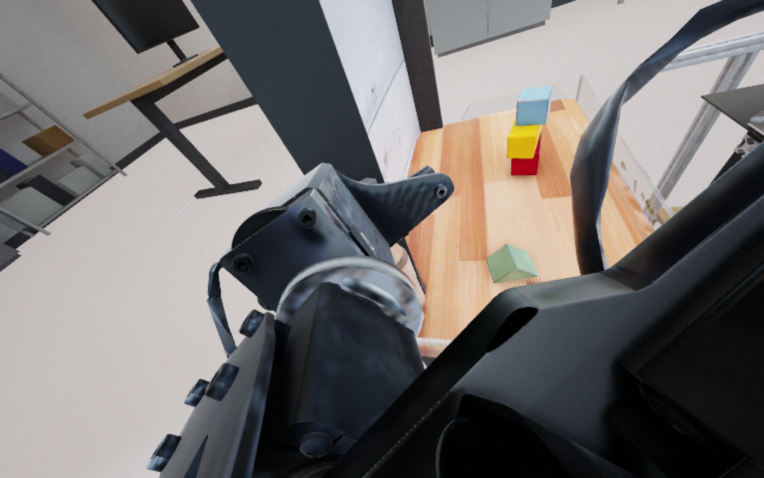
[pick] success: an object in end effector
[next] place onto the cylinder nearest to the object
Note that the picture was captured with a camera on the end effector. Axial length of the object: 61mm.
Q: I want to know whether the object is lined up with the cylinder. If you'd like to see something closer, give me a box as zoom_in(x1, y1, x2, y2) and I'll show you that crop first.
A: zoom_in(340, 200, 440, 300)
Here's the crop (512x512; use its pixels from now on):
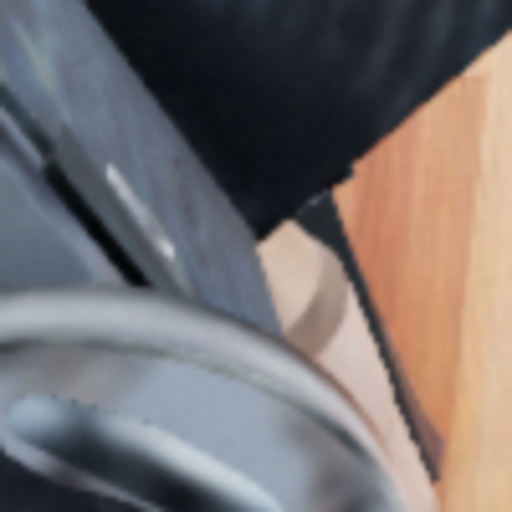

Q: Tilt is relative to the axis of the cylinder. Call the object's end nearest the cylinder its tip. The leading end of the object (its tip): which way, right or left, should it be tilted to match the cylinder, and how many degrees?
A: Left, 9°

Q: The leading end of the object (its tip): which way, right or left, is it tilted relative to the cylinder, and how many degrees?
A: Right, 9°

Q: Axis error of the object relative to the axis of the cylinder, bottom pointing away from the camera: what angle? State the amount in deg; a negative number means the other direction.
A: -10

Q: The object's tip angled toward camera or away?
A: toward

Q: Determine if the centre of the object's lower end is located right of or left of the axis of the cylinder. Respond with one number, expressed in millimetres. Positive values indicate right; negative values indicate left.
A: -0.1

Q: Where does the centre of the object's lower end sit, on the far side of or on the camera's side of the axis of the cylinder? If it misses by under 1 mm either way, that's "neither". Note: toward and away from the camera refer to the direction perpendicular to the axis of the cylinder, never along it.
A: neither
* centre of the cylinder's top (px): (254, 306)
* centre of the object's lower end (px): (247, 294)
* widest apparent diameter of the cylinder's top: 194 px
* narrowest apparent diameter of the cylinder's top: 148 px
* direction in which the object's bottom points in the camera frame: [0.49, 0.66, 0.57]
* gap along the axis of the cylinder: 3.4 mm
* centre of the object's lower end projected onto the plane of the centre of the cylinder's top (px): (254, 307)
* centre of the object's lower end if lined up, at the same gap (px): (247, 293)
